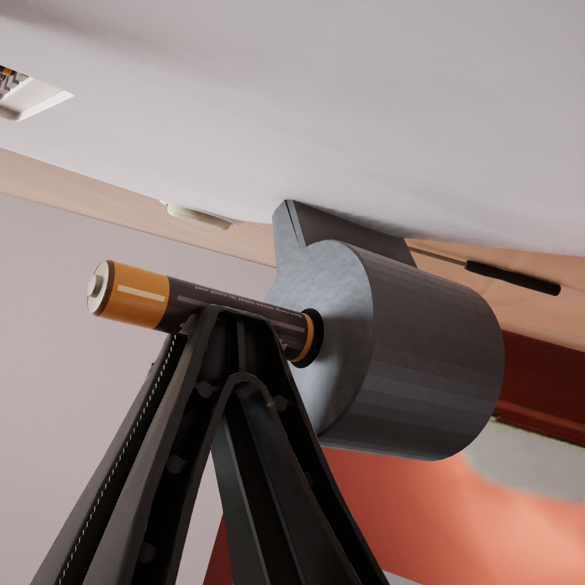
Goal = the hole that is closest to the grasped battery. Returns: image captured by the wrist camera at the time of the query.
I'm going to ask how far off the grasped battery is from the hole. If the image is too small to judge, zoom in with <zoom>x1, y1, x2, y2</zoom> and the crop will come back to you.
<zoom>190, 240, 430, 480</zoom>
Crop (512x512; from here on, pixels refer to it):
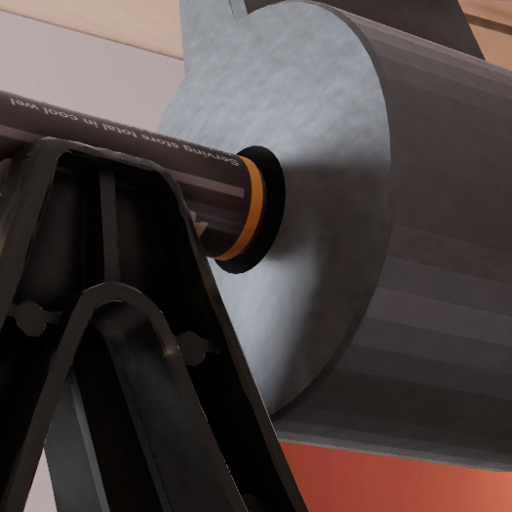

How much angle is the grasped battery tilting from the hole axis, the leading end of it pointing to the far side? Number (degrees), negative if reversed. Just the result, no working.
0
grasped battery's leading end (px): [238, 210]
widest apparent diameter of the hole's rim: 131 px
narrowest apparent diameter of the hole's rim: 75 px
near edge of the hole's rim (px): [282, 218]
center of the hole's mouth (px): [244, 209]
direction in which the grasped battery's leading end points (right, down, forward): [0.81, 0.24, 0.54]
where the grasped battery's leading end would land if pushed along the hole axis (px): [262, 215]
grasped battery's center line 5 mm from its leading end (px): [195, 199]

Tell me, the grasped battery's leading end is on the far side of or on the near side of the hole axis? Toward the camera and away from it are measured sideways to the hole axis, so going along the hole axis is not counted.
near side

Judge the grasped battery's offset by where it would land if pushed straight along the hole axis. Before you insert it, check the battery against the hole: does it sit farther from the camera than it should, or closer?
Closer
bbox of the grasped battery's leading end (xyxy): [207, 159, 270, 261]
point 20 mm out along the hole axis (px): [71, 166]
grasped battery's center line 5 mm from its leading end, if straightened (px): [196, 199]
